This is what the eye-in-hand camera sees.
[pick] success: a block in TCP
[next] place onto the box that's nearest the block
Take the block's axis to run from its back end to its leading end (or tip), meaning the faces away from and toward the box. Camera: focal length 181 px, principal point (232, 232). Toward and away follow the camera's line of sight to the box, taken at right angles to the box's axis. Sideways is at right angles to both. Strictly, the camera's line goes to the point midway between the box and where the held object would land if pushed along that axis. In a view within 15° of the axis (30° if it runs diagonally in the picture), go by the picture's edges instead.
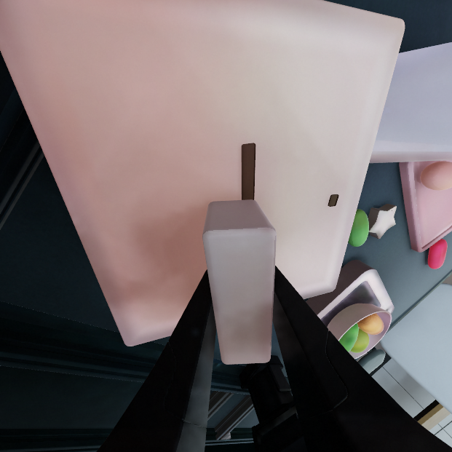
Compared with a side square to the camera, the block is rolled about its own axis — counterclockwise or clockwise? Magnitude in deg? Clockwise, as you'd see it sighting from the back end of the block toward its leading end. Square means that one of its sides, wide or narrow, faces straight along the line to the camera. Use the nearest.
clockwise, 2°

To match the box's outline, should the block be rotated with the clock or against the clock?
with

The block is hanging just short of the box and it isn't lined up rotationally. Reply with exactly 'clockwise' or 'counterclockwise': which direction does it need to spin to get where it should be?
clockwise

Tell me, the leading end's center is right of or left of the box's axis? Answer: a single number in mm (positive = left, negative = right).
23.8

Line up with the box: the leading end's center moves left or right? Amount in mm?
right, 23.8 mm

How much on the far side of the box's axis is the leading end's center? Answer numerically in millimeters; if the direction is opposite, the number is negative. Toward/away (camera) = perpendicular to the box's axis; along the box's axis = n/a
19.3

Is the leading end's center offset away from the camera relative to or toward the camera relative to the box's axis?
away

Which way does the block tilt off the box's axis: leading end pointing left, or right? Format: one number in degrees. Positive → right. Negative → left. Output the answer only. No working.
13

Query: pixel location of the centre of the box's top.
(249, 207)

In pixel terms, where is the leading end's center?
(236, 263)

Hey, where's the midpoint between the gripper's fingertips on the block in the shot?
(236, 273)

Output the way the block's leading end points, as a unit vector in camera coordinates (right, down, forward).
[-0.04, -0.44, 0.90]

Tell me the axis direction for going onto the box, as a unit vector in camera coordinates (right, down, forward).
[-0.30, -0.40, 0.87]

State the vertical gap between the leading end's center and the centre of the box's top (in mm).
3.8 mm

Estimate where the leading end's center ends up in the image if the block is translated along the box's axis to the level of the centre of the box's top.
(234, 259)

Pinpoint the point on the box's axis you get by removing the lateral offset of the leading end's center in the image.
(252, 210)

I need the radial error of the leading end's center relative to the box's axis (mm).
30.7 mm
